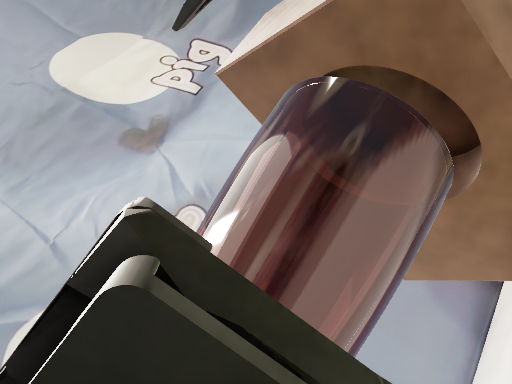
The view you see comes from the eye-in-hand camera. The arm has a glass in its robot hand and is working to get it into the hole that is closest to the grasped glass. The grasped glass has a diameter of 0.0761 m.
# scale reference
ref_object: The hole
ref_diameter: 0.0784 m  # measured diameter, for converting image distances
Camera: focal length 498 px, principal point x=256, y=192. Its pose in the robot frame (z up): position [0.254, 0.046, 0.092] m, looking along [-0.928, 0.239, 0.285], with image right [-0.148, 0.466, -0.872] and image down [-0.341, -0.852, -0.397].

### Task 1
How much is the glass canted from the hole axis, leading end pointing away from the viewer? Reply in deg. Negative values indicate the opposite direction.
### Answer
-4.0

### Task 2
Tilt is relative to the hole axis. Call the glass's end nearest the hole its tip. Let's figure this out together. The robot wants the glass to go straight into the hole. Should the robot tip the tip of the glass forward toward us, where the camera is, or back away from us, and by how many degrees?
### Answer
Back away from us, 4.0 degrees.

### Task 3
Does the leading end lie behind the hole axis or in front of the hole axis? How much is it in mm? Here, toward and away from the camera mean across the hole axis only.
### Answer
4 mm in front

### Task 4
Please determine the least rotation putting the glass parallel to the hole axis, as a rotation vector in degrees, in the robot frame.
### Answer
[2, 0, 4]

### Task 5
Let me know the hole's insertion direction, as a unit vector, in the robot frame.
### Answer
[-0.26, 0.96, 0.00]

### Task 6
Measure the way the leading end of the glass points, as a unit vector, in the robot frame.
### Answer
[-0.20, 0.98, -0.03]

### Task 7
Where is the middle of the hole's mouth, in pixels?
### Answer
x=384, y=141

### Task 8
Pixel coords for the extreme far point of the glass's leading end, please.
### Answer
x=338, y=189

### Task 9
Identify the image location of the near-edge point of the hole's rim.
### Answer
x=420, y=78

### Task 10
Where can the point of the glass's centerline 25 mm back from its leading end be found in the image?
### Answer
x=331, y=195

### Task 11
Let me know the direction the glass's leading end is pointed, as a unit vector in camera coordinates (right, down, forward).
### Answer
[0.51, -0.75, 0.41]

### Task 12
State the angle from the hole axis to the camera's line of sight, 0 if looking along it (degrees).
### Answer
49.5

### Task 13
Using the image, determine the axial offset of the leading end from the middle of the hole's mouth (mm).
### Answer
13

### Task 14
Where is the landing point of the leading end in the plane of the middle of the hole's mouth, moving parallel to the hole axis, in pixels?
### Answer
x=371, y=128
